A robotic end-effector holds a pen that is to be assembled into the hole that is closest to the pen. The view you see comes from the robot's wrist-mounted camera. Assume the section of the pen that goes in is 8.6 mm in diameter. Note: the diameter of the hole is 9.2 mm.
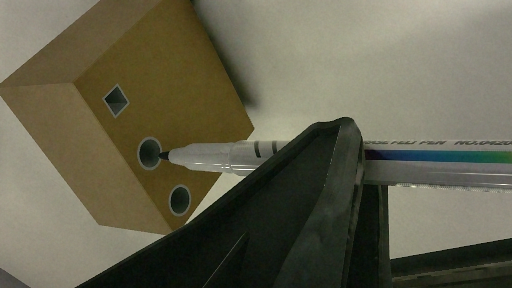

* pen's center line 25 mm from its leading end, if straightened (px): [218, 158]
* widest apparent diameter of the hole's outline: 28 px
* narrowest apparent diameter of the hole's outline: 21 px
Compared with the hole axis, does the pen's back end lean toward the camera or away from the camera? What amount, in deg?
toward, 5°
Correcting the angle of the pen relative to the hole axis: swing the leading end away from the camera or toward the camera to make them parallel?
toward
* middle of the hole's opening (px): [150, 153]
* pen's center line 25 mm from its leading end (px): [213, 157]
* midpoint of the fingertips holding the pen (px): [317, 157]
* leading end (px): [159, 155]
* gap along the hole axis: 4 mm
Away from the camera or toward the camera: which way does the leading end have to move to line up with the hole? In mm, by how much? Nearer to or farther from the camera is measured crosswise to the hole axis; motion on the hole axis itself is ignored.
0 mm
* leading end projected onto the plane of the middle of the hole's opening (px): [150, 155]
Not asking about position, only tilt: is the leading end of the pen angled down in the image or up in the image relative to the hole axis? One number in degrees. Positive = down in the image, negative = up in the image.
0
